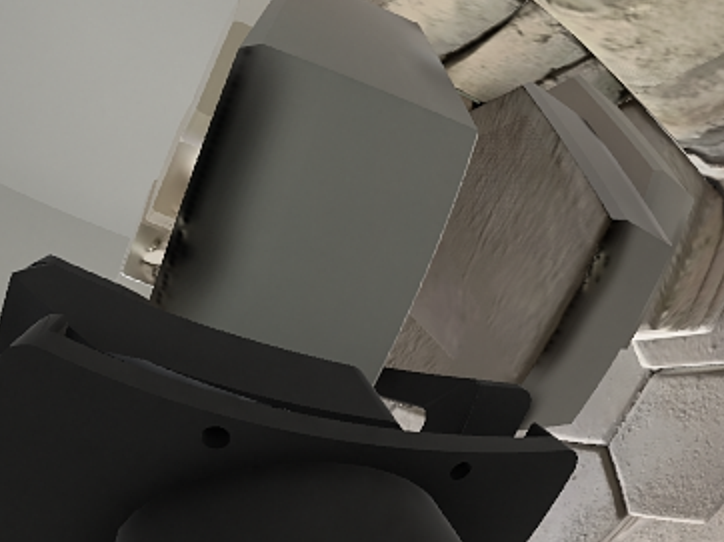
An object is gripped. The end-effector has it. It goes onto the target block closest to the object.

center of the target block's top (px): x=450, y=250
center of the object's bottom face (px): x=346, y=235
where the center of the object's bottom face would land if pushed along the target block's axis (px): x=456, y=269

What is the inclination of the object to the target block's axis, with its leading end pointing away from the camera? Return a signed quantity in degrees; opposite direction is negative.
-12

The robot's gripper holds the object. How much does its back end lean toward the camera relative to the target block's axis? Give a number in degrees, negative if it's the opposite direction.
-12

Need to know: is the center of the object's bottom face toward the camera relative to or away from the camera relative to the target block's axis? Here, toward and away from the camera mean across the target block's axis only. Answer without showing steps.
toward

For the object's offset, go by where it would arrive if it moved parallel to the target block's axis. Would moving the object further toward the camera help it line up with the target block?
No
